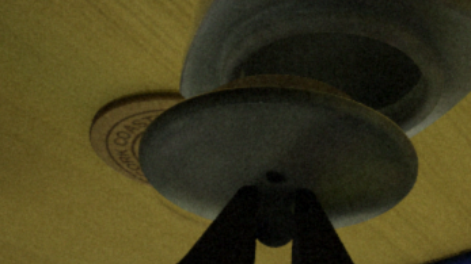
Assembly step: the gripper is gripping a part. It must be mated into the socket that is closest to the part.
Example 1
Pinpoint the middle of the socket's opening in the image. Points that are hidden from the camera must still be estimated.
(331, 95)

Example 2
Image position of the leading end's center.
(281, 125)

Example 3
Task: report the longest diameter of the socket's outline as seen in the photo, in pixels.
189 px

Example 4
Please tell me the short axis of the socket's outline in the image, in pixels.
108 px

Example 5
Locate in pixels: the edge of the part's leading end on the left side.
(195, 121)

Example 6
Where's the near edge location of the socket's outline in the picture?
(339, 33)

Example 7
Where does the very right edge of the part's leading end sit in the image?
(368, 129)

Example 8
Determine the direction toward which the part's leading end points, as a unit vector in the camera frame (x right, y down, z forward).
[0.04, -0.83, 0.56]

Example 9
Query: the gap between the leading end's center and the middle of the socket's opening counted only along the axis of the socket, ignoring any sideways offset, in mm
8.1 mm

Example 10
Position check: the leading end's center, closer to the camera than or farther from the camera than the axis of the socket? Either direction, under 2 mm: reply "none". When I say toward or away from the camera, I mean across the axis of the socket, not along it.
none

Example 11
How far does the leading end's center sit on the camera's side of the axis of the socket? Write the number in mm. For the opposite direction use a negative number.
-0.7

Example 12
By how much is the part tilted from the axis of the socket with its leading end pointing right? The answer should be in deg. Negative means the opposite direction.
-1

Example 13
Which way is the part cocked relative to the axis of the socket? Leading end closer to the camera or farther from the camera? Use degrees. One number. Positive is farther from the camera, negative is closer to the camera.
1

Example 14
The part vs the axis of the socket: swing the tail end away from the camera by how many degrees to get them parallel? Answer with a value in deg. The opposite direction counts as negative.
1
